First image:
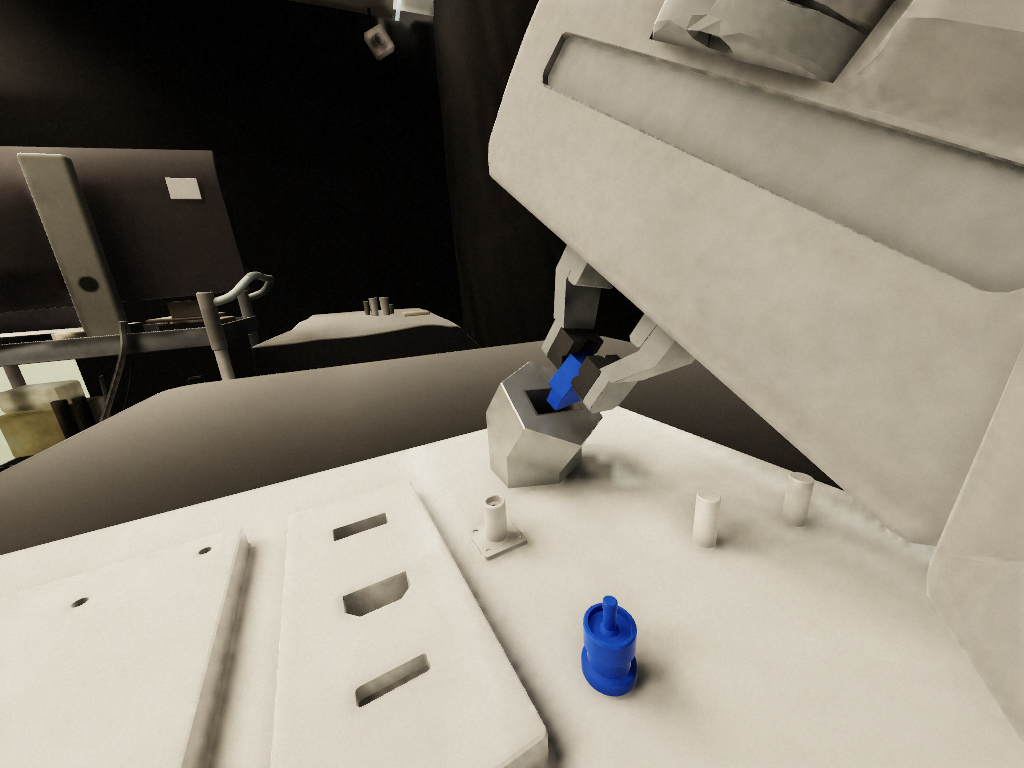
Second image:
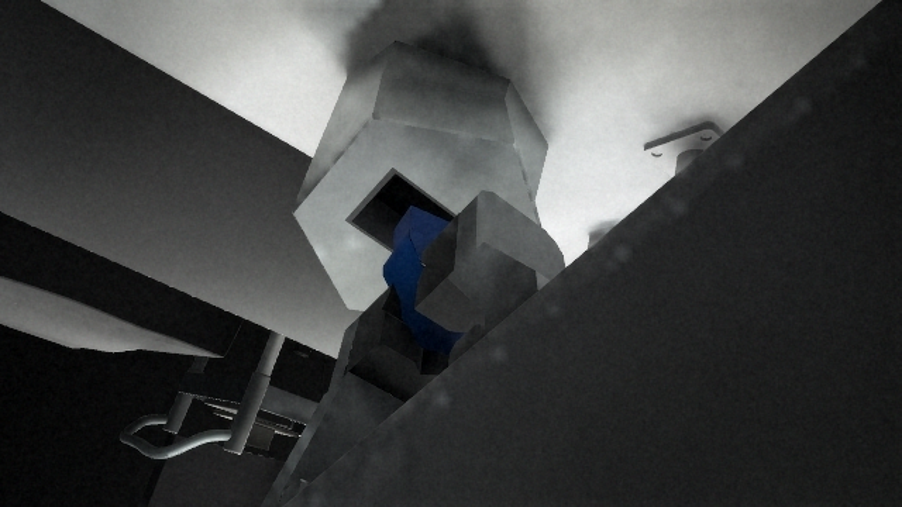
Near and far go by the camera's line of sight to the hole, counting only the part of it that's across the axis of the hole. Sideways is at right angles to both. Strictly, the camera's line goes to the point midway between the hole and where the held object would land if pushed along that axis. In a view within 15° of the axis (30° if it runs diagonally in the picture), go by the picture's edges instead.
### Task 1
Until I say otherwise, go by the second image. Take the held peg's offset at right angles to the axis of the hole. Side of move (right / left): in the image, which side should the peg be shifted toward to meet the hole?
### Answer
Left
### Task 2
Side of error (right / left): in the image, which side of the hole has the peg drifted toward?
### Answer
Right
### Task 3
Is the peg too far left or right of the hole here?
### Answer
right
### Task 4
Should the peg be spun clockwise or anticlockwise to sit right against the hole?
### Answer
clockwise
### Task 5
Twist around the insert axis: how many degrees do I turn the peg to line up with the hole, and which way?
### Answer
10°, clockwise
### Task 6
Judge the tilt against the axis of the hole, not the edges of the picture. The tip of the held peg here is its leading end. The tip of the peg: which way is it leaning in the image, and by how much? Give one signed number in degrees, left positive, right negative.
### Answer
3°
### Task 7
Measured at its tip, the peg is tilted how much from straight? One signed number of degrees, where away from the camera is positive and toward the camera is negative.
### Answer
-7°
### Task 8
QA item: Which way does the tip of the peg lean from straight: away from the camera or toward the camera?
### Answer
The tip leans 7° toward the camera.
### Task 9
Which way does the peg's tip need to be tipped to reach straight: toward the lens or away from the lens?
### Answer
Away from the lens, by 7°.
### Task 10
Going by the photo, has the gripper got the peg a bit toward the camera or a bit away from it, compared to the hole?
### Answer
A bit toward the camera, 5 mm.
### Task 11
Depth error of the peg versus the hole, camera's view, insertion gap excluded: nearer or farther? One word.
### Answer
nearer
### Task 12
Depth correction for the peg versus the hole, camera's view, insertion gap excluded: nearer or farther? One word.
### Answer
farther
